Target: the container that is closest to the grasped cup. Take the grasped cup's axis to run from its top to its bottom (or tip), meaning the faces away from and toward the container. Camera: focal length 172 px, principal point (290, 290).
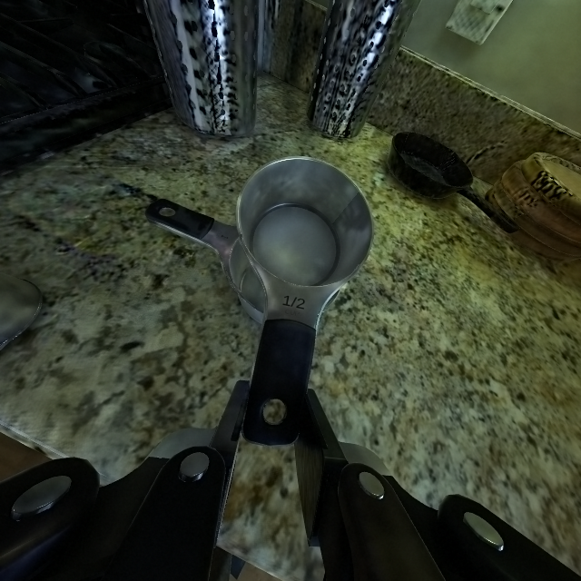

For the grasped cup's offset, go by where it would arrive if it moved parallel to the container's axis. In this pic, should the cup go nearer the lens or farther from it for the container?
Nearer
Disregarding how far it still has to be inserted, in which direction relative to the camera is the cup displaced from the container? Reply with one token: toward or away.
away
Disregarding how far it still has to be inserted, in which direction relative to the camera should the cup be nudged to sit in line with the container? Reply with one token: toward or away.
toward
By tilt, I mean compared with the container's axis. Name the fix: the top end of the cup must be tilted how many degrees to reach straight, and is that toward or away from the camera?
16 degrees away from the camera
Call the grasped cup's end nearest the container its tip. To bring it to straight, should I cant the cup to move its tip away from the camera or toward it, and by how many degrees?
Tip toward the camera, 16°
